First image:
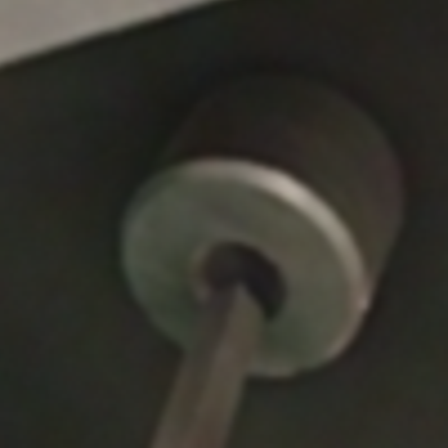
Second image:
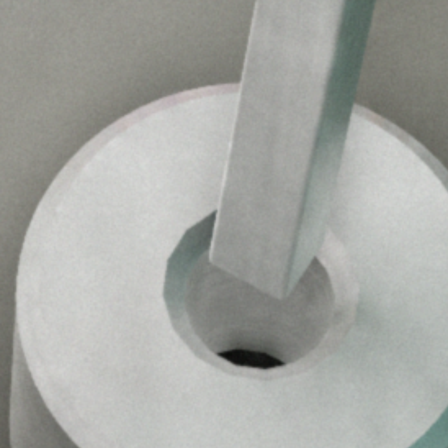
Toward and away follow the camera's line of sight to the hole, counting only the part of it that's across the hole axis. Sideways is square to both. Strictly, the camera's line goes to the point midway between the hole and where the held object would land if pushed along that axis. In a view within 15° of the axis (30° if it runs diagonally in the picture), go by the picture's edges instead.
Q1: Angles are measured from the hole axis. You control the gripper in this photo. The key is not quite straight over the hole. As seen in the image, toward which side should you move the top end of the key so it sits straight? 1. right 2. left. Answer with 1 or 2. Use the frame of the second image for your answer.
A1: 2
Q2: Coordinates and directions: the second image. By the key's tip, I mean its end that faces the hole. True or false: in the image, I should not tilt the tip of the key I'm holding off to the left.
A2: True
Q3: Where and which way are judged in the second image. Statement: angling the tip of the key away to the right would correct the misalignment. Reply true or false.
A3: true
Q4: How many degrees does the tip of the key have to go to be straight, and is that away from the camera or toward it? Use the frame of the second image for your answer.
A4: 8°, away from the camera
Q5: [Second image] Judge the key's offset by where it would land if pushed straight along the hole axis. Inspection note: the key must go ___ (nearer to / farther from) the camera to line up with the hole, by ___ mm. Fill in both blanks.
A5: Nearer to, 1.6 mm
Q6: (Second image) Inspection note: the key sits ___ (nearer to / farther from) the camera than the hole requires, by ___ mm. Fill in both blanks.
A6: Farther from, 1.6 mm
